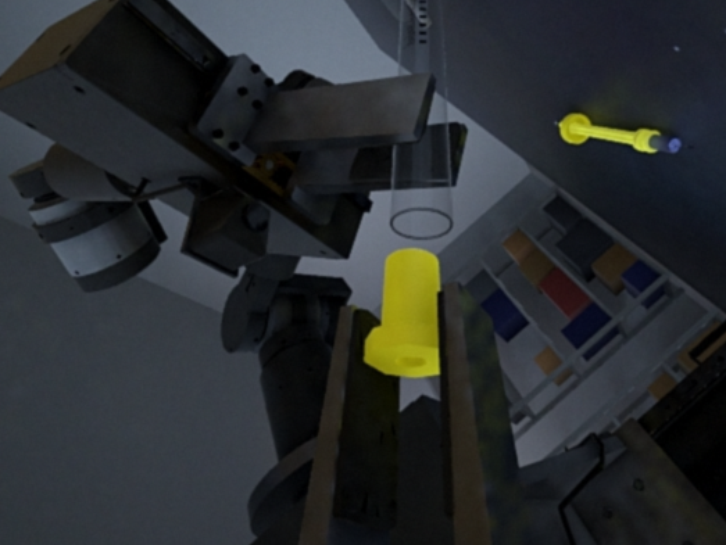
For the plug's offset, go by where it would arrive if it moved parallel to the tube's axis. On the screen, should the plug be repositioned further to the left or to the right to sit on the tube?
It should be repositioned further to the right.
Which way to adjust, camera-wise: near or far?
Near.
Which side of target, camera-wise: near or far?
Far.
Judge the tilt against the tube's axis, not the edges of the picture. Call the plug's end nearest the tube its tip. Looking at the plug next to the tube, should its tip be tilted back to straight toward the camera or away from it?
Its tip should be tilted back toward the camera.
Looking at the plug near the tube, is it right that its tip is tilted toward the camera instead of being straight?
No
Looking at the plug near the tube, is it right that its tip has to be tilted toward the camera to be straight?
Yes
